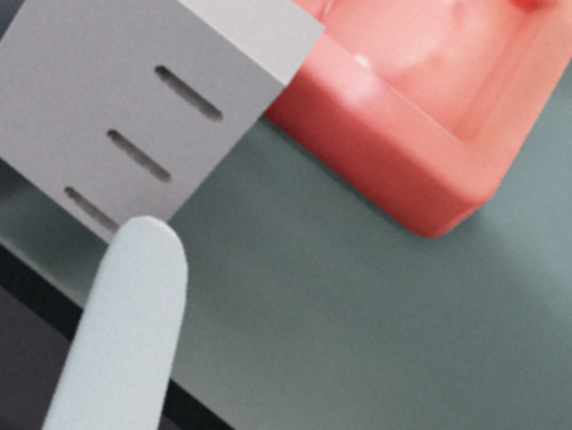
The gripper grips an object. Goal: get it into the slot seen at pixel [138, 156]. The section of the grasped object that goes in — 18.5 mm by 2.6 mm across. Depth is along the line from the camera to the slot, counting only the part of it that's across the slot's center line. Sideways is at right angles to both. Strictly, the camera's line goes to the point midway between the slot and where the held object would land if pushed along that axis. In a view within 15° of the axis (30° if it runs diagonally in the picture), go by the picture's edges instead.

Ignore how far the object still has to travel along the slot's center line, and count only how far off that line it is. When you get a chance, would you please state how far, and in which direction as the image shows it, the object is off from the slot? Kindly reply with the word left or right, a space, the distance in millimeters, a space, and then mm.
right 13.7 mm
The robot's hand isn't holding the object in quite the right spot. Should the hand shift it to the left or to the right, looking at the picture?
It should shift it to the left.
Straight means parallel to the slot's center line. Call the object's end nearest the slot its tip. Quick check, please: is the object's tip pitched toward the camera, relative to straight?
No
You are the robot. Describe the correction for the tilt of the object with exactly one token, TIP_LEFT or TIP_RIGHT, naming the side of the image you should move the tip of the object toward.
TIP_RIGHT
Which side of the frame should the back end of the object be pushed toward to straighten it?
Left
